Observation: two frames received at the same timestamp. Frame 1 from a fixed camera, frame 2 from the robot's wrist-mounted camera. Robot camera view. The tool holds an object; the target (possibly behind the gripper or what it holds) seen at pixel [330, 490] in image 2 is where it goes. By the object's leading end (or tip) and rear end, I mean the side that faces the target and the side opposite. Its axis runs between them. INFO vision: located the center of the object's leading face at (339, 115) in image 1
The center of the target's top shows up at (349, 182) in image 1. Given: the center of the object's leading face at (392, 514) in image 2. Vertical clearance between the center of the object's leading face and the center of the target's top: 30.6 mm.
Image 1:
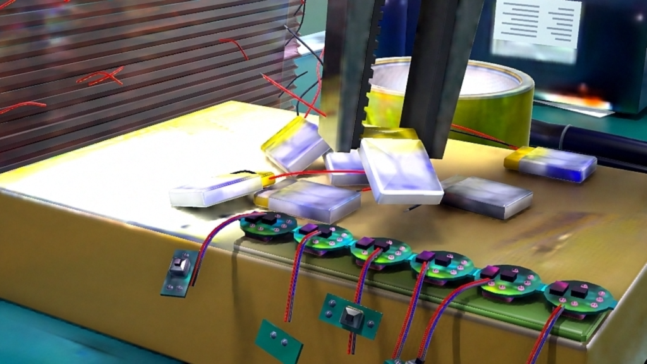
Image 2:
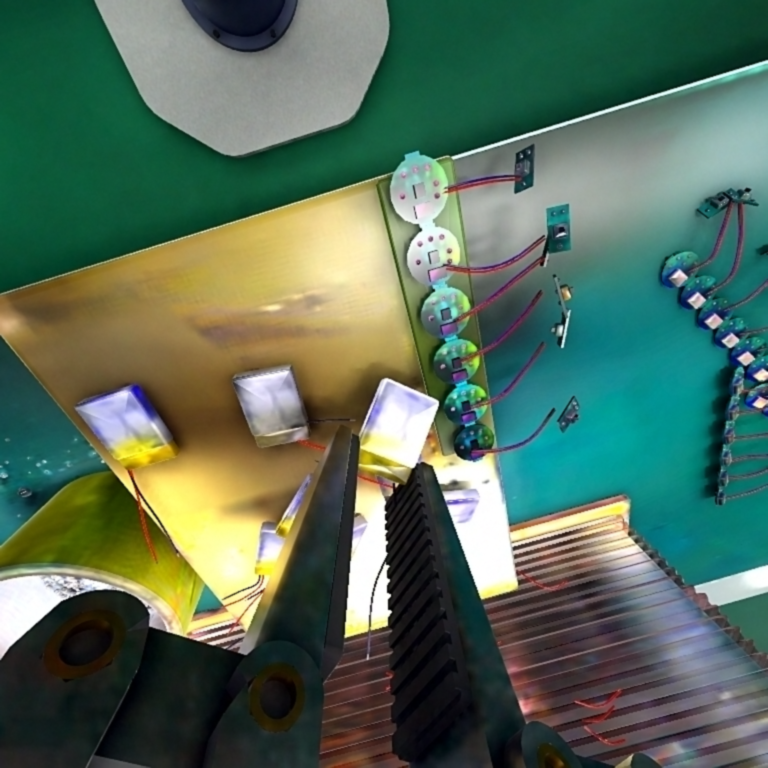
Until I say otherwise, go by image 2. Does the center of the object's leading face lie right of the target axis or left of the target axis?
right

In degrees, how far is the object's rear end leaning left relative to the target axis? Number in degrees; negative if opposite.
-7

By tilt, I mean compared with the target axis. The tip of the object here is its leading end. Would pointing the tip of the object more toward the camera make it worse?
No

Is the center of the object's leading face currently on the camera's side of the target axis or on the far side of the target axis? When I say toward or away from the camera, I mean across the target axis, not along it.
camera's side
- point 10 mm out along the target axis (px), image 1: (350, 154)
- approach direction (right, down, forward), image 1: [-0.03, 0.95, 0.32]
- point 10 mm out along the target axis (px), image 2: (330, 508)
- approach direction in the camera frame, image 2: [-0.11, -0.42, 0.90]
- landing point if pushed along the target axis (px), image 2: (382, 456)
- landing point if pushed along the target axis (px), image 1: (336, 208)

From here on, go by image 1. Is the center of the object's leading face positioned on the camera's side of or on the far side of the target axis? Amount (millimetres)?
camera's side, 26.9 mm

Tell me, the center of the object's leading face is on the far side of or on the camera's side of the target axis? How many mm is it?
camera's side, 26.9 mm
